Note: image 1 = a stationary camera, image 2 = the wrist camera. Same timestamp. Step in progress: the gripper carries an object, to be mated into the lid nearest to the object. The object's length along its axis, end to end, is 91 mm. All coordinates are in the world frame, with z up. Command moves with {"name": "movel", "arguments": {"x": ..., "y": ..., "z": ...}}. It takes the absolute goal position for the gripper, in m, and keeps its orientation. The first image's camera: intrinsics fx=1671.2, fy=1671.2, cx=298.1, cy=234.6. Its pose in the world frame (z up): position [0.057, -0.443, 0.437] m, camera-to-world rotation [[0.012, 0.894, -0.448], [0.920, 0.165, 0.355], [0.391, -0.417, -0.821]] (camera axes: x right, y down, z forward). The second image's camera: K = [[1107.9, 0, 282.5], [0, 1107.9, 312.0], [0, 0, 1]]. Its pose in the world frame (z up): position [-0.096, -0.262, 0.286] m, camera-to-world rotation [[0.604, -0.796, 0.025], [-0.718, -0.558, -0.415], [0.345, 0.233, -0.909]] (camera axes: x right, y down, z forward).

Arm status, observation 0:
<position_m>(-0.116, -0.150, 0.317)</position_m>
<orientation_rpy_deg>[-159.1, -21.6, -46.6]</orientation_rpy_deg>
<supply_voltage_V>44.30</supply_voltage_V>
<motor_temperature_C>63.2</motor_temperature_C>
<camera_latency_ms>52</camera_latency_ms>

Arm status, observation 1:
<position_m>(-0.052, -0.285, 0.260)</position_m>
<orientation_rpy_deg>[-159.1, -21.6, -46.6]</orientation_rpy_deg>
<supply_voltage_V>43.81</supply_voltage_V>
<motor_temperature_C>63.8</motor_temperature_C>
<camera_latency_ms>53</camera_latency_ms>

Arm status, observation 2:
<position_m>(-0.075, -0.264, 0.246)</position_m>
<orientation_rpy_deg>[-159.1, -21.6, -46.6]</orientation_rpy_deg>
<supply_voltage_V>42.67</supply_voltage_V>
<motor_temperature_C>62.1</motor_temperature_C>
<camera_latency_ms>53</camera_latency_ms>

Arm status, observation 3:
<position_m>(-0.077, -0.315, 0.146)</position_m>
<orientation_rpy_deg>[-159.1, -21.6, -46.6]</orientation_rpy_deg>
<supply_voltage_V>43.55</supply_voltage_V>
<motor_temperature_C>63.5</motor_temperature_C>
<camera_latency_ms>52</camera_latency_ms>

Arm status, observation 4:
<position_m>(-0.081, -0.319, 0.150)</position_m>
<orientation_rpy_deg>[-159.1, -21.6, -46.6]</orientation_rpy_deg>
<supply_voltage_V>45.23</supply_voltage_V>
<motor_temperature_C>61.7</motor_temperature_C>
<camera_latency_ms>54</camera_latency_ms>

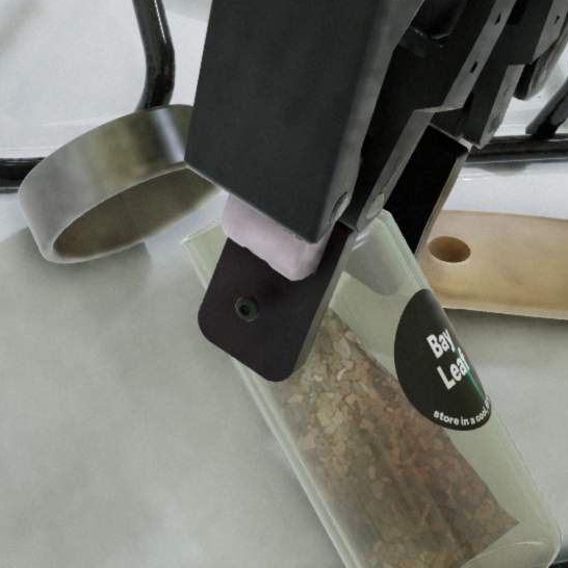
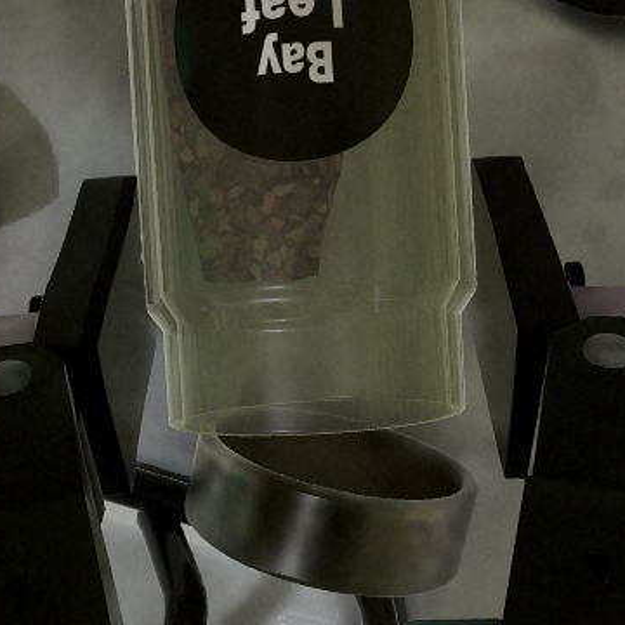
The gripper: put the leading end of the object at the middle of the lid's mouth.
{"name": "movel", "arguments": {"x": -0.084, "y": -0.338, "z": 0.128}}
